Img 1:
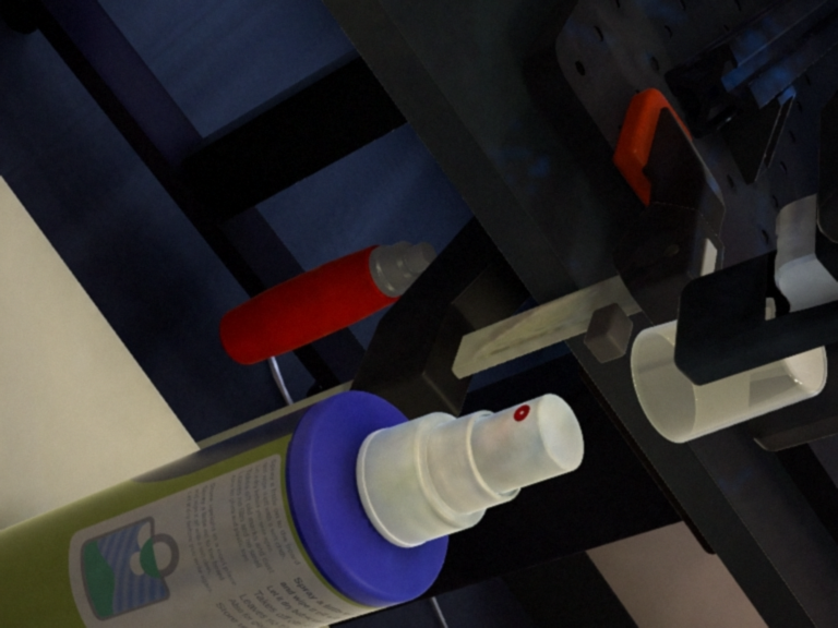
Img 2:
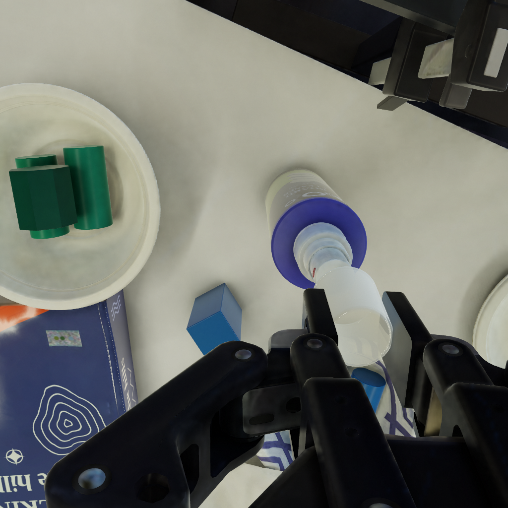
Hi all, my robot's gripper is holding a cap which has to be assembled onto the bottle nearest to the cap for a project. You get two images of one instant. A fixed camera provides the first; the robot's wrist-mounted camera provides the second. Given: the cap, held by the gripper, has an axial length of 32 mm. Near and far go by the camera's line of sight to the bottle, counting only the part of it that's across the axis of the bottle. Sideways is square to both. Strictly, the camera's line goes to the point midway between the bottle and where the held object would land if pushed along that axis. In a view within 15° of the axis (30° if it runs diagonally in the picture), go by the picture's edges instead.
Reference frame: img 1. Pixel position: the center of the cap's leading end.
x=664, y=385
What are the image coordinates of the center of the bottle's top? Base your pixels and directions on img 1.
x=562, y=431
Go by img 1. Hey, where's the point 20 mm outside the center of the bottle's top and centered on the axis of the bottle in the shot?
x=641, y=403
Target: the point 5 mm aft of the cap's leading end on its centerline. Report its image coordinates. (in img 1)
x=685, y=378
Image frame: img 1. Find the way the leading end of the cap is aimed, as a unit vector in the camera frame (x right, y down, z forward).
[-0.75, 0.30, 0.59]
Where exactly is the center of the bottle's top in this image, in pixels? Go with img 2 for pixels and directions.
x=335, y=278
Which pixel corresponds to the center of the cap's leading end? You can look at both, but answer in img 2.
x=344, y=296
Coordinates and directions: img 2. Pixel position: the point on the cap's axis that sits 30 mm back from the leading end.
x=358, y=336
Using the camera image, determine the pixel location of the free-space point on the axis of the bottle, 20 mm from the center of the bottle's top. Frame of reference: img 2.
x=343, y=296
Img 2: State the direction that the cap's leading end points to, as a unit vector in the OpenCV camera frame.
[0.02, -0.33, 0.94]
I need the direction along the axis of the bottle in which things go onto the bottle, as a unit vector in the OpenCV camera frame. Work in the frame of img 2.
[0.00, -0.29, 0.96]
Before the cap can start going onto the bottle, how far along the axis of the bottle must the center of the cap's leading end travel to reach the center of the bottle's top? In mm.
26.0 mm
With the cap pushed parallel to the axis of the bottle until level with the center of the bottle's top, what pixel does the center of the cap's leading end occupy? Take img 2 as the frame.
x=333, y=274
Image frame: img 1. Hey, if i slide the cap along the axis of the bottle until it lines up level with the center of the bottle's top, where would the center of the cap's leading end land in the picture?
x=561, y=421
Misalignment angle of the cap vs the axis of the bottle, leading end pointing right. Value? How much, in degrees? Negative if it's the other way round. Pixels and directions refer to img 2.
2
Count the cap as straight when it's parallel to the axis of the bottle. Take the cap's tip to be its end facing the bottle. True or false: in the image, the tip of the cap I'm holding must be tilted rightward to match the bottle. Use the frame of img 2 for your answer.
False
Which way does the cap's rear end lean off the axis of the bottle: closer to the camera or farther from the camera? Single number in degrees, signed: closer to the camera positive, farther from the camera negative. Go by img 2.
-2
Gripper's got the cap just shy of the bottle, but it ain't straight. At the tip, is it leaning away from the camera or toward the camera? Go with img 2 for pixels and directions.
Toward
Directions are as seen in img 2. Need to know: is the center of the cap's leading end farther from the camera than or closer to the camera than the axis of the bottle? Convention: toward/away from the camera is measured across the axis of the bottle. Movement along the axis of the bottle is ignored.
closer
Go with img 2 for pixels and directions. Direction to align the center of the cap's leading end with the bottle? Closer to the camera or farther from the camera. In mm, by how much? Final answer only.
farther, 2.2 mm
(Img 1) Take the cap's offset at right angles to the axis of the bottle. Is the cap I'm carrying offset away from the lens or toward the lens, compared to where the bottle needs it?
It's offset away from the lens.
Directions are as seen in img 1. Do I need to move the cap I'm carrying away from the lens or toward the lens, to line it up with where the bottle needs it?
I need to move it toward the lens.
